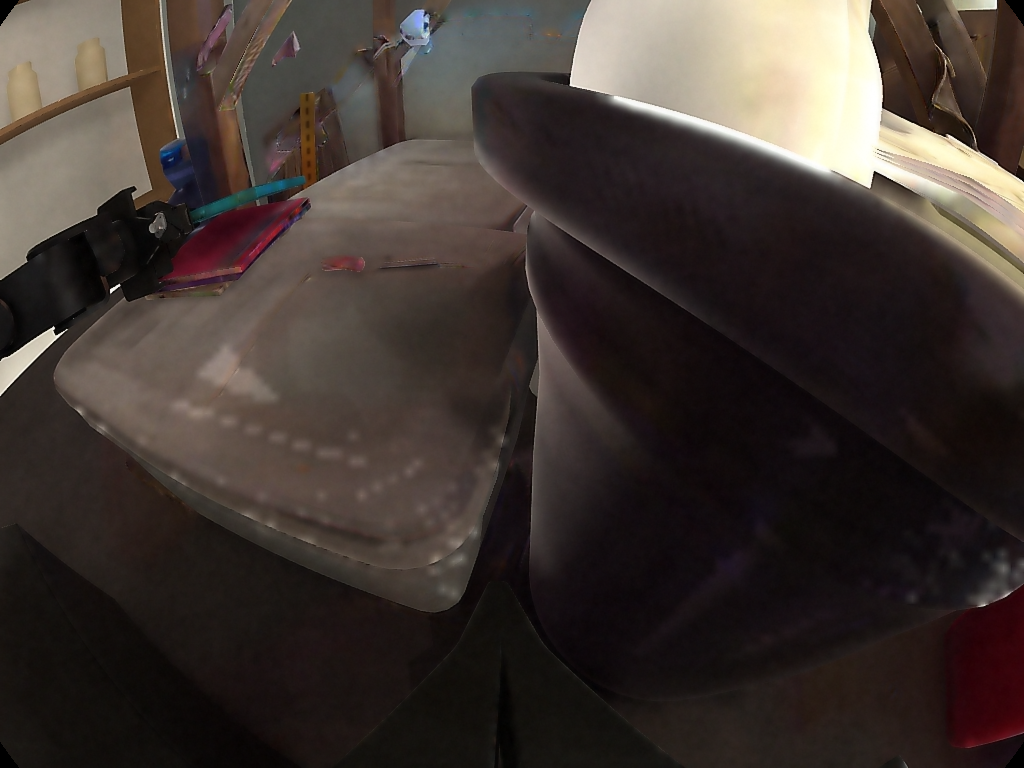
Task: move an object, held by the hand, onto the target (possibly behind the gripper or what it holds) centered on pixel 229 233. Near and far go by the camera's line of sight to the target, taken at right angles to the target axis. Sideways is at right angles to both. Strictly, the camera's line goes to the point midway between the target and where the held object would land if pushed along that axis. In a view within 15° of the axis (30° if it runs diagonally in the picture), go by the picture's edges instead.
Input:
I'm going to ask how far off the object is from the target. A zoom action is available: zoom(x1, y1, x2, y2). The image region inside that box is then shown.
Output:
zoom(80, 40, 400, 360)
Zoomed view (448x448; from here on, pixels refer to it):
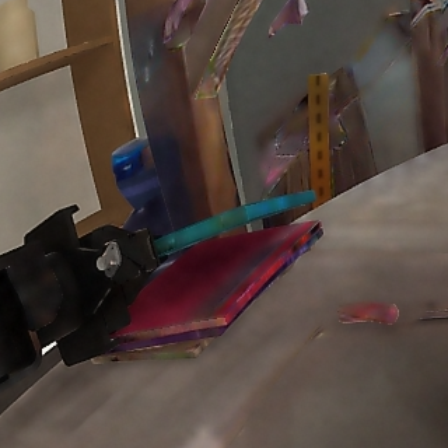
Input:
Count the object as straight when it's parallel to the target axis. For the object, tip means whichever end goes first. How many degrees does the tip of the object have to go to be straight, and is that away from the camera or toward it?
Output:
15.0°, away from the camera
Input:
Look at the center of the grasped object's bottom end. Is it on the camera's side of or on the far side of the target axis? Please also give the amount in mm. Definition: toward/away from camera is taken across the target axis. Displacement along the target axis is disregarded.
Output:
Can't tell exactly from this view: probably between 14.0 mm to the camera's side and 4.0 mm to the far side. A closer look or another angle would help.
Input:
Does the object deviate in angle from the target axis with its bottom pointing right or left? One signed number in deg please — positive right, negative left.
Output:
1.1
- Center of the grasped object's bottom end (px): [204, 239]
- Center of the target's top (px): [208, 271]
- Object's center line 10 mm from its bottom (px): [201, 229]
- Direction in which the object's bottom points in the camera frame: [0.13, 0.84, 0.53]
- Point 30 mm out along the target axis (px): [200, 241]
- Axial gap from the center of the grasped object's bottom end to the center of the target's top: 33.0 mm
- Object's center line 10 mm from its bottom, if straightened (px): [201, 229]
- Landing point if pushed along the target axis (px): [213, 272]
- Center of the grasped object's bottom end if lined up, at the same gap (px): [200, 238]
